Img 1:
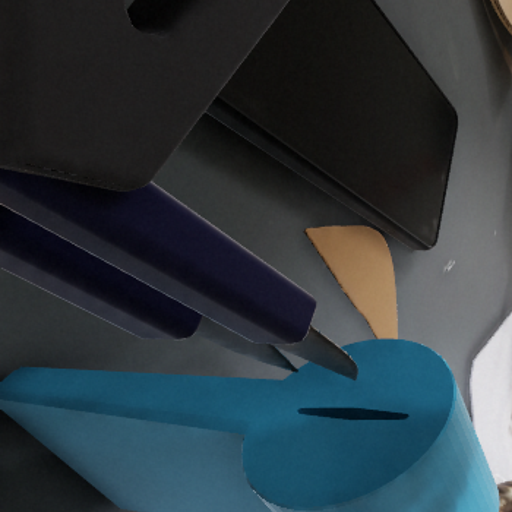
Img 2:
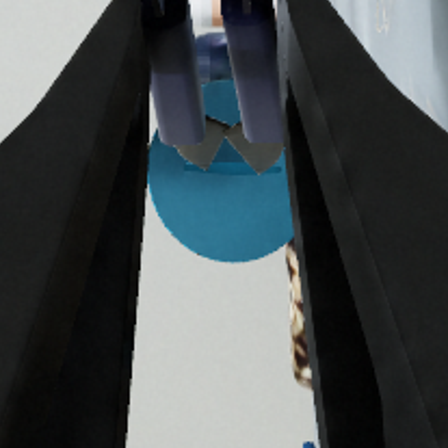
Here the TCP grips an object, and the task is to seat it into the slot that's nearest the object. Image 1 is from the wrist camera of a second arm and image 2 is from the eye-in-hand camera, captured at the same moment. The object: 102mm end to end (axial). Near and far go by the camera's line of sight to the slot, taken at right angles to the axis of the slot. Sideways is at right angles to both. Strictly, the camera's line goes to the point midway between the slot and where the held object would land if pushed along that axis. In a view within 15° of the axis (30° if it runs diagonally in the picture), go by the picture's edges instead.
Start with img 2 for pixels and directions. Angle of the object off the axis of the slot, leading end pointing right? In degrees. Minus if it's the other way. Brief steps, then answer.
Leading end at x=232, y=172
50 mm back along its center line: x=220, y=92
If it were straight, that would be at x=238, y=206
The difference has a component of 17.1 px left
At about 6.15 px/mm, that's 17.1 / 6.15 = 2.8 mm
Its tail end leans asin(2.8 / 50) = 3° that way, so its leading end points right
Answer: 3
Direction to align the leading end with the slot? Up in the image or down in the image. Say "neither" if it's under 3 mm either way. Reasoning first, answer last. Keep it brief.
Leading end at x=232, y=172, slot at x=232, y=168
Gap along the axis ≈ 14.3 mm
Pushed straight in, it lands at x=231, y=165
Its miss has a component of 3.0 px up in the image
Scale that way ≈ 4.6 px/mm
Offset = 3.0 / 4.6 = 0.7 mm
Answer: neither
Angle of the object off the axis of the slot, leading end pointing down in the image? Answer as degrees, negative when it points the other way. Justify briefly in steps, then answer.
Leading end at x=232, y=172
50 mm back along its center line: x=220, y=92
If it were straight, that would be at x=238, y=206
The difference has a component of 112.6 px up in the image
At about 6.56 px/mm, that's 112.6 / 6.56 = 17.2 mm
Its tail end leans asin(17.2 / 50) = 20° that way, so its leading end points down in the image
Answer: 20
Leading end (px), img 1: x=327, y=375
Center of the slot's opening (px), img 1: x=352, y=413
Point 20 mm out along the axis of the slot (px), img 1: x=317, y=354
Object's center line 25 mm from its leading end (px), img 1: x=258, y=333
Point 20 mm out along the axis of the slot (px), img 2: x=234, y=178
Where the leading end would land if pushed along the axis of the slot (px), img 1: x=352, y=416
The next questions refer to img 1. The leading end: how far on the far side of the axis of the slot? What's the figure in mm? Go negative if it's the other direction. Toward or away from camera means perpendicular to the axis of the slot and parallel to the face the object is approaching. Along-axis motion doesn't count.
-0.6
